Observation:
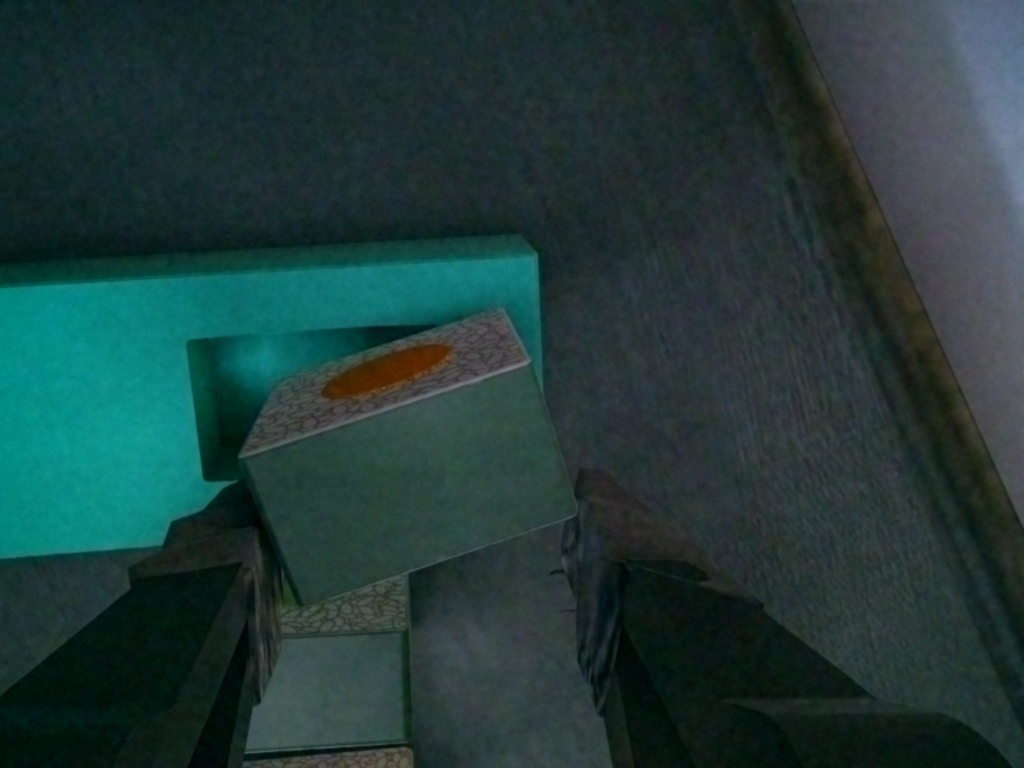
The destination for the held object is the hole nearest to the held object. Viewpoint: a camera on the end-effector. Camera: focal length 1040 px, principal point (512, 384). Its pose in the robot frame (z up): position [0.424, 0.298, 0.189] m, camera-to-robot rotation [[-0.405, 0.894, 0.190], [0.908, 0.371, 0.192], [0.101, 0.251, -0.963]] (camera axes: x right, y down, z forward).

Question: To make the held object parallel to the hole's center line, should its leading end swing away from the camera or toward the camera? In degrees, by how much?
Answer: 0°
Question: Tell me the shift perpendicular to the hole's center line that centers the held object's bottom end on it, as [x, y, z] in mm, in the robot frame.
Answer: [6.6, -12.6, 0.0]
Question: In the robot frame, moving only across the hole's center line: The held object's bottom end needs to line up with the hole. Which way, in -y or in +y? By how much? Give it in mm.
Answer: 12.6 mm -y
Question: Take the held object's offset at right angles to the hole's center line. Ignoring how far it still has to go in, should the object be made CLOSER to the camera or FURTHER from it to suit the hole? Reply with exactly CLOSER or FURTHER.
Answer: FURTHER
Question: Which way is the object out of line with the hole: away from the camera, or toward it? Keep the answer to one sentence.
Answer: It is out of line toward the camera.
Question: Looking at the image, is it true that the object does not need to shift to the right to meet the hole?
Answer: Yes
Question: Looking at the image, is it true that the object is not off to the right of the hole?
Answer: No
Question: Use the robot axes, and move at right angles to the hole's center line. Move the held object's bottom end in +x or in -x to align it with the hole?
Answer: +x
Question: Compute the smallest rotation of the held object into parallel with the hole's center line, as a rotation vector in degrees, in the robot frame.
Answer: [1, 0, 0]
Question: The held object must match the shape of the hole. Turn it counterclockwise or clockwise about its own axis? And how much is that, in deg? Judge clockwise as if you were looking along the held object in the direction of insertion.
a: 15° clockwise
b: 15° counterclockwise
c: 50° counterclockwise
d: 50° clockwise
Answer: a
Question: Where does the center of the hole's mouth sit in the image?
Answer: (320, 403)
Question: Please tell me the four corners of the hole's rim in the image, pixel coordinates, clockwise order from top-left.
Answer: (185, 337), (439, 321), (448, 465), (203, 484)
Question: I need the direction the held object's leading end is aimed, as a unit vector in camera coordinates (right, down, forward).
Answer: [-0.11, -0.25, 0.96]
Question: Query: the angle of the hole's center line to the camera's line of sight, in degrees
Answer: 16
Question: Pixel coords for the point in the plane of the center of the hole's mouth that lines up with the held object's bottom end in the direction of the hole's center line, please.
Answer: (410, 395)
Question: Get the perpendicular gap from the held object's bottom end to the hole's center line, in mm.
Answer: 14.2
